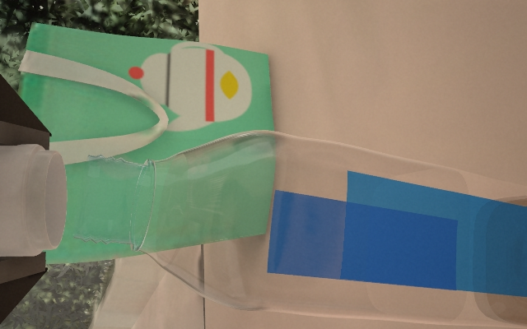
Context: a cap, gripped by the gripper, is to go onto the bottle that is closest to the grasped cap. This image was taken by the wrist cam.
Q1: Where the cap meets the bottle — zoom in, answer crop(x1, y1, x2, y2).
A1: crop(0, 130, 170, 300)
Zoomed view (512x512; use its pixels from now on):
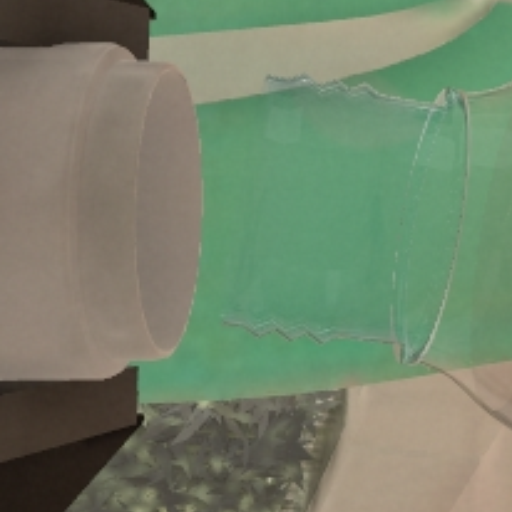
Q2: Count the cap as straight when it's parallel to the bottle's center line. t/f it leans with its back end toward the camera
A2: false
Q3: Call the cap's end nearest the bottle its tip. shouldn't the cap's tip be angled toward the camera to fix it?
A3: no
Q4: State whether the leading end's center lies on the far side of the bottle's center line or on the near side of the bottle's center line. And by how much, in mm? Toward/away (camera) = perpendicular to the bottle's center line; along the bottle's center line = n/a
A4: Hard to tell from this view: somewhere between 2 mm to the near side and 12 mm to the far side. I'd look again from closer, or from another side.
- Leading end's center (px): (171, 209)
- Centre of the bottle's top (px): (266, 201)
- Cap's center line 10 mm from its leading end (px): (61, 210)
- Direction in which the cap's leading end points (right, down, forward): [0.98, 0.00, 0.18]
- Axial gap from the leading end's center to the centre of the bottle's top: 9 mm
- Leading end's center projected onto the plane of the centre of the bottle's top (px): (263, 221)
